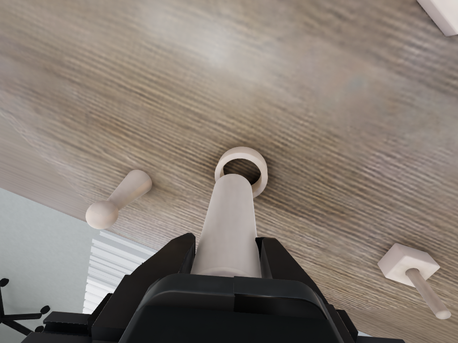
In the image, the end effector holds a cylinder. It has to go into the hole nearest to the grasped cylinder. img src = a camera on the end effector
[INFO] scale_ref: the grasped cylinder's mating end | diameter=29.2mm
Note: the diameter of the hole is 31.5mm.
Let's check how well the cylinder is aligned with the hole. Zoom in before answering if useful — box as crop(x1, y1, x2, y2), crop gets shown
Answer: crop(140, 110, 330, 300)
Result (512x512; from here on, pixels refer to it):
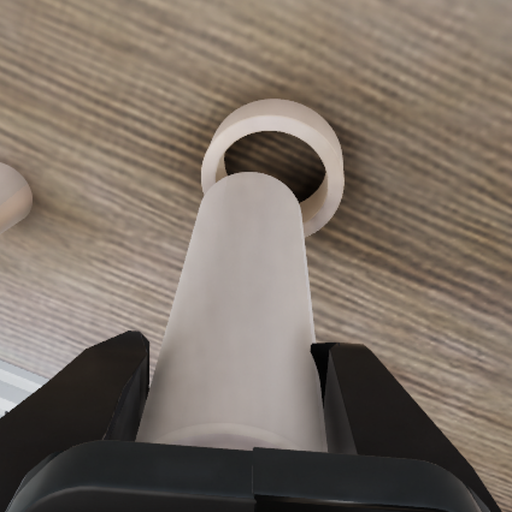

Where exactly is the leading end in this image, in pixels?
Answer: [249, 219]

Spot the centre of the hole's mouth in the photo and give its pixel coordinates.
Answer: [271, 183]

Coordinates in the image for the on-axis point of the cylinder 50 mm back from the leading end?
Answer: [240, 331]

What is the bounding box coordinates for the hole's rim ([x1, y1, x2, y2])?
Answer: [215, 131, 327, 230]

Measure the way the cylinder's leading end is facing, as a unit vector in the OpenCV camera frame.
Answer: [0.05, -0.36, 0.93]

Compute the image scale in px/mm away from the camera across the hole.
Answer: 3.1

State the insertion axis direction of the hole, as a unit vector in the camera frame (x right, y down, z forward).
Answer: [0.13, -0.42, 0.90]

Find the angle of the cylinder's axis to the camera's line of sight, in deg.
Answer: 26.8 degrees

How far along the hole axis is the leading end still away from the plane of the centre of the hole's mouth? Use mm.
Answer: 5.3 mm

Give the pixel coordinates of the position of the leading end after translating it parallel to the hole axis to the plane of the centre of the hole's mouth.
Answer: [252, 209]

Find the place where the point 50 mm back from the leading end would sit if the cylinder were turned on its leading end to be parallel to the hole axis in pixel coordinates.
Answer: [221, 341]

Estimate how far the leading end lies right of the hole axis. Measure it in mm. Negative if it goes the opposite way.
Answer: -3.8

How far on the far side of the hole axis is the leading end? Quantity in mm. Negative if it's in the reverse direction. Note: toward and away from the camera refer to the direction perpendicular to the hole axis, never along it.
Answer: 9.8

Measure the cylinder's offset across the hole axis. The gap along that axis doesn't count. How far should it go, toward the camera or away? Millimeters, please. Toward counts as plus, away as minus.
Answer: +9.8 mm

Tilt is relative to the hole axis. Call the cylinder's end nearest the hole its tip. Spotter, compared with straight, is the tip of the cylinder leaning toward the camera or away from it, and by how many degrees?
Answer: Away from the camera, 4.3°

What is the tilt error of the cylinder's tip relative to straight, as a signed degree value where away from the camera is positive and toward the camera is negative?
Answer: +4.3°

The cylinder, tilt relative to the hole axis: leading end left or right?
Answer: Left

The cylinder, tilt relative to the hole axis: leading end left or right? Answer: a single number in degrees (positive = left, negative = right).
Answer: 4.0
